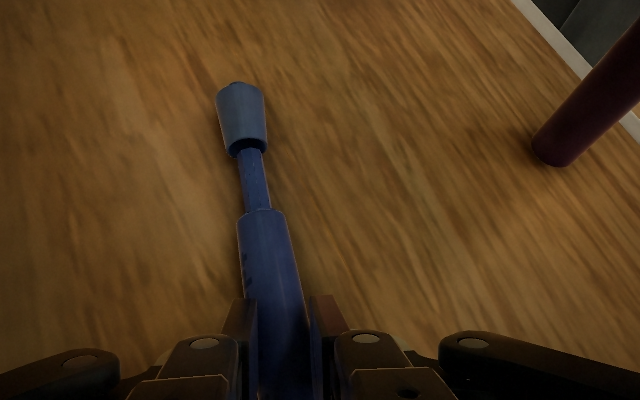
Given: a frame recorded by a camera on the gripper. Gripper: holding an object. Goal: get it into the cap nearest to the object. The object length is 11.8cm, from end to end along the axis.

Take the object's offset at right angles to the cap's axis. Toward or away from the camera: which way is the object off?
Away from the camera
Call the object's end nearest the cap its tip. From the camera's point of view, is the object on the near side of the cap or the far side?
The far side.
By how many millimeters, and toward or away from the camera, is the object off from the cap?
1.6 mm away from the camera.
